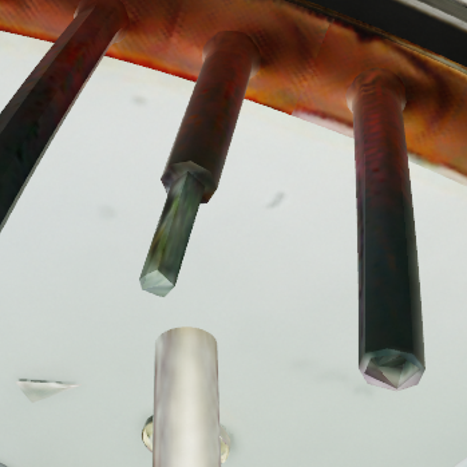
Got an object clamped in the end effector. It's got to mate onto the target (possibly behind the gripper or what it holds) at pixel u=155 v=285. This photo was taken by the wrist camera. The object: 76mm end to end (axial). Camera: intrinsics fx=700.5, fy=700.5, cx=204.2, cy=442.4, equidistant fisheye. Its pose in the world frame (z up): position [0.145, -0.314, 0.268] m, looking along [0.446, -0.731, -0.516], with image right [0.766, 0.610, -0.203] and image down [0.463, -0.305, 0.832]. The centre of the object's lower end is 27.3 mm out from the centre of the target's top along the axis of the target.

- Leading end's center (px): (186, 345)
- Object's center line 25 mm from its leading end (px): (186, 458)
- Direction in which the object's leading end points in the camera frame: [-0.02, -0.88, 0.47]
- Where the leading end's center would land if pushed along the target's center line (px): (213, 253)

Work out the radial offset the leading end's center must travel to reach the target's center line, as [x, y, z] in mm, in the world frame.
[-2.7, -18.8, 0.0]

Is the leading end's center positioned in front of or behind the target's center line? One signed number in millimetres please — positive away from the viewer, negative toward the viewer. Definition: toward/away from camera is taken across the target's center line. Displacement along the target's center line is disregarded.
-16.0

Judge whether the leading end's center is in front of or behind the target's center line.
In front

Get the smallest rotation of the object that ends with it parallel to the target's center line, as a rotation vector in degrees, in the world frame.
[5, -12, 0]

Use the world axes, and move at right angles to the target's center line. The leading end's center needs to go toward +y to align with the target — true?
No

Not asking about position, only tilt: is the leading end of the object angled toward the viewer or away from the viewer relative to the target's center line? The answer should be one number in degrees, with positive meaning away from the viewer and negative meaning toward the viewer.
-1

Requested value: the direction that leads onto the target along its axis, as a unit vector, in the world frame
[0.00, 0.00, -1.00]
